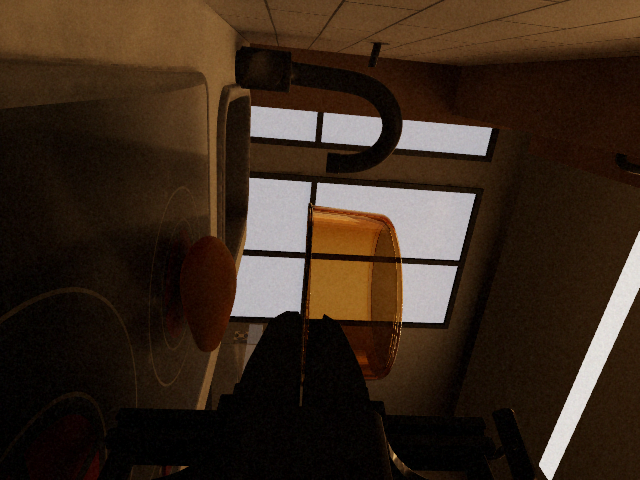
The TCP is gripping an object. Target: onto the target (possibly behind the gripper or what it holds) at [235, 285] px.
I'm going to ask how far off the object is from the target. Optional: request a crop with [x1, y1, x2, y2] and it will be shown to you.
[200, 190, 490, 480]
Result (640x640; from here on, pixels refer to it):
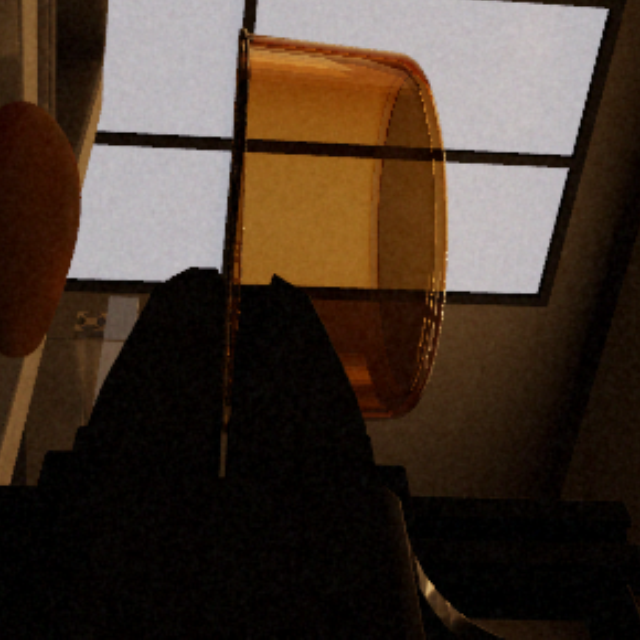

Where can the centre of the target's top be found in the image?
[79, 211]

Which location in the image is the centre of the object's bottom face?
[230, 224]

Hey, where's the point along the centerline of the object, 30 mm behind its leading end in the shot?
[367, 229]

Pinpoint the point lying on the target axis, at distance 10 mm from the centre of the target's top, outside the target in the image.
[126, 213]

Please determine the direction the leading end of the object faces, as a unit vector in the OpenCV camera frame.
[-1.00, -0.04, -0.04]

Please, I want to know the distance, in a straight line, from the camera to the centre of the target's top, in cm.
19.2 cm

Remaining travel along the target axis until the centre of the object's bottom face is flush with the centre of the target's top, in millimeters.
33 mm

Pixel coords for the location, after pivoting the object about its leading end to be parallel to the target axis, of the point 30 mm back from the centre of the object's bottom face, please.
[366, 230]

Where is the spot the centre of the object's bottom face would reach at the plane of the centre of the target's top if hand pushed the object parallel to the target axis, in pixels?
[77, 218]

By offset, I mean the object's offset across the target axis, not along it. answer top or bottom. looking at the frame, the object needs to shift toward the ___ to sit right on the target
top

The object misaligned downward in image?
Yes

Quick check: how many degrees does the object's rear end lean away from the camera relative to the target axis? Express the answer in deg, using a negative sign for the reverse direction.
-3.8

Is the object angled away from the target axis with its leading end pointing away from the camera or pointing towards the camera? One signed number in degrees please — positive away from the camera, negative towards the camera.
3.8

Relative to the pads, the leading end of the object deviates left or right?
left

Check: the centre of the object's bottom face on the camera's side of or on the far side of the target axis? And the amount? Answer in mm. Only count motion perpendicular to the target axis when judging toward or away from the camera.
Unclear from this view: probably between 11 mm to the camera's side and 10 mm to the far side. I'd look again from closer, or from another side.
